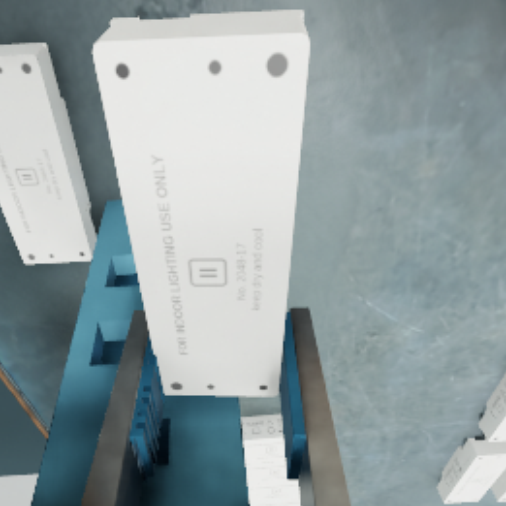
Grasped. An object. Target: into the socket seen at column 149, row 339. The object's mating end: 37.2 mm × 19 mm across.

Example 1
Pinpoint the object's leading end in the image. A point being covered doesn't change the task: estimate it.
(220,374)

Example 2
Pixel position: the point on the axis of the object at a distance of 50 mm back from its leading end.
(214,241)

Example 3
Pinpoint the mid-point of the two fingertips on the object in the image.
(221,336)

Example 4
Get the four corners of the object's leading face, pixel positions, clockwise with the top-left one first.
(169,353), (276,354), (278,397), (161,395)

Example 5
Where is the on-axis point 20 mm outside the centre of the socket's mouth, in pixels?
(141,296)

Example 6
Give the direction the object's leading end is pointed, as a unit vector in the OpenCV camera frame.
[0.05, 0.68, 0.73]

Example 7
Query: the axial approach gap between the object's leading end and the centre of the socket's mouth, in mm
3.9 mm

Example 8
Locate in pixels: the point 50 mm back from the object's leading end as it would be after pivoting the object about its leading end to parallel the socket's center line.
(213,242)

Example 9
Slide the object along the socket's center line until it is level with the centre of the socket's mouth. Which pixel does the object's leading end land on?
(221,381)

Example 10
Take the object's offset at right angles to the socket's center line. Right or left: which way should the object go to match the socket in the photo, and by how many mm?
Left, 23.1 mm

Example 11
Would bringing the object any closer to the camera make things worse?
Yes

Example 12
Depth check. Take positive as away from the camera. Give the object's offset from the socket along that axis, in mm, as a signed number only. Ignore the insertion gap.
-25.8

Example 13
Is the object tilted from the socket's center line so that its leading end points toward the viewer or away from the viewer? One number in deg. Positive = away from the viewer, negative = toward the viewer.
0

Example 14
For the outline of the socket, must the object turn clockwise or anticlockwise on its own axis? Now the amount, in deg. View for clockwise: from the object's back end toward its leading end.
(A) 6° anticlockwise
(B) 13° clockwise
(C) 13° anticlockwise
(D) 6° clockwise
A

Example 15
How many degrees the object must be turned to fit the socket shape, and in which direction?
6° counterclockwise

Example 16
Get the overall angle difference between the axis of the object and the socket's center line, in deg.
0°
